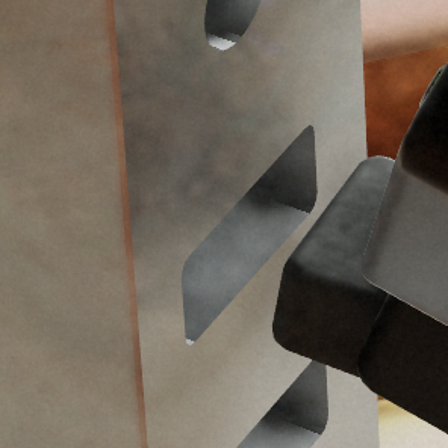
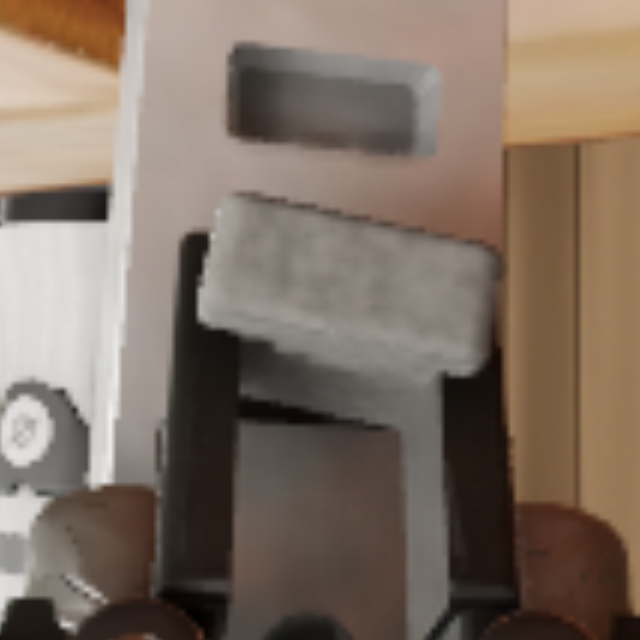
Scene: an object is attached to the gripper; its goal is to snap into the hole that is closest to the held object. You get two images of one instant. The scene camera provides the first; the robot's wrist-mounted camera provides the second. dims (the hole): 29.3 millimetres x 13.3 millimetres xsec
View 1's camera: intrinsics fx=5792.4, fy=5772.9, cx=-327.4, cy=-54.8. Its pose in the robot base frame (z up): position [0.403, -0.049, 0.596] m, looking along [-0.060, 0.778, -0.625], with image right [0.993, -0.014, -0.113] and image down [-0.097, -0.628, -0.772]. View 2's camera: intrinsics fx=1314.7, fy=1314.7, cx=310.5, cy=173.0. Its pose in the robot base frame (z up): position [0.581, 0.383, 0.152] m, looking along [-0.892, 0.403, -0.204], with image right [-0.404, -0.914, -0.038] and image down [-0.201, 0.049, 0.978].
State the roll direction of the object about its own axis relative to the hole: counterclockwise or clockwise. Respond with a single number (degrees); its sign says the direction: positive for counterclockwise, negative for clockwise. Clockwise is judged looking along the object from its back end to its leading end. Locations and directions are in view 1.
-10

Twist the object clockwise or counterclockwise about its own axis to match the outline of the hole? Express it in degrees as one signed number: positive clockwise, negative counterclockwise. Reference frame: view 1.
-10

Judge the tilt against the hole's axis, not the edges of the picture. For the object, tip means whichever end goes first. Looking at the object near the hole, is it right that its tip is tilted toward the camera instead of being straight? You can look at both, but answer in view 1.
Yes

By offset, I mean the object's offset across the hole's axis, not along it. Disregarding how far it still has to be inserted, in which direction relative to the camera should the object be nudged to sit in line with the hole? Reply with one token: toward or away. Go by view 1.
toward

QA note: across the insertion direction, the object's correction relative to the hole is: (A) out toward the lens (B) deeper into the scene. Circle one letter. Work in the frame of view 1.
A
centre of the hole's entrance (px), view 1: [250, 234]
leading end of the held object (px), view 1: [315, 244]
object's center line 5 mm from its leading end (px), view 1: [355, 259]
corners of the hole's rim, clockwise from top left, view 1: [313, 118], [318, 204], [186, 351], [180, 265]
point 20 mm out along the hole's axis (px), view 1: [400, 290]
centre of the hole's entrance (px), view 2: [322, 372]
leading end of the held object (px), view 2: [314, 363]
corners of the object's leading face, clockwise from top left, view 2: [216, 294], [430, 340], [414, 434], [195, 387]
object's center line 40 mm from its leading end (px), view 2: [354, 278]
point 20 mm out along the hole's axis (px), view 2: [362, 364]
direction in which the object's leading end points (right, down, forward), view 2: [-0.09, 0.34, 0.94]
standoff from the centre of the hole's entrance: 7.1 mm
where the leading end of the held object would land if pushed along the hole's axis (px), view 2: [302, 366]
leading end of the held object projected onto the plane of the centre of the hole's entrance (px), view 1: [262, 224]

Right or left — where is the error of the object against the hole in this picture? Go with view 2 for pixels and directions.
Left

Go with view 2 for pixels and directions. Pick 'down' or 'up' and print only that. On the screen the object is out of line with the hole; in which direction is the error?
up
